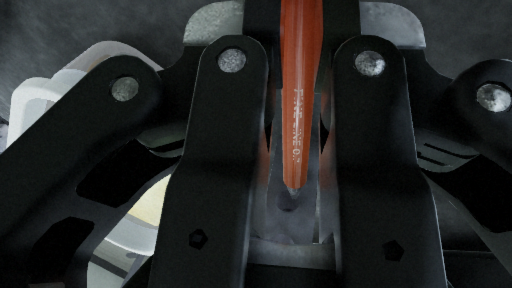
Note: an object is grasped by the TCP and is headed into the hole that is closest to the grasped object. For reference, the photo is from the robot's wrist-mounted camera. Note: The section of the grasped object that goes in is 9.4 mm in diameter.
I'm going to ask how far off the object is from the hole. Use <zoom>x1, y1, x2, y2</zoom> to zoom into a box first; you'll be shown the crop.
<zoom>250, 160, 350, 260</zoom>
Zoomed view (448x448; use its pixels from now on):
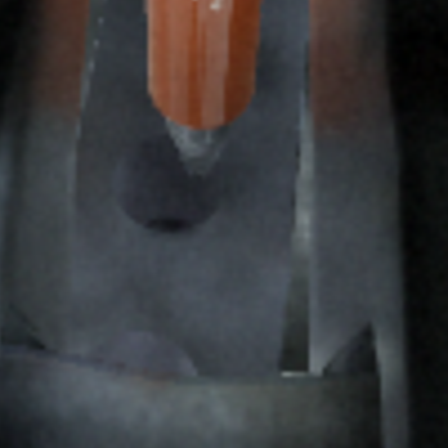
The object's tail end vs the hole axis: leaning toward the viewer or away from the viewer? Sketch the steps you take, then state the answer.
If it were straight, the object would be seen about 31° from end-on
It's seen about 28° from end-on
Its tail end leans 31 - 28 = 3° toward the viewer, so its leading end points away from the viewer
Answer: Toward
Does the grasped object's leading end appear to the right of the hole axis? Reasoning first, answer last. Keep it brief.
Leading end at x=197, y=178, hole at x=168, y=182
Gap along the axis ≈ 1.1 mm
Pushed straight in, it lands at x=197, y=182
Its miss has a component of 29.0 px to the right
Scale that way ≈ 7.92 px/mm
Offset = 29.0 / 7.92 = 3.7 mm
Answer: Yes
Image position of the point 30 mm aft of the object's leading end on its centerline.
x=202, y=48
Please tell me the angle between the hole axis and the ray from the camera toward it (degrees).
31°
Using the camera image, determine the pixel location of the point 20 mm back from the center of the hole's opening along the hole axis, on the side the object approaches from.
x=168, y=92
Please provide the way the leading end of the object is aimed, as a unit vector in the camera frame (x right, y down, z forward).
[0.08, 0.61, 0.79]
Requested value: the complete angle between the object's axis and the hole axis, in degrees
3°
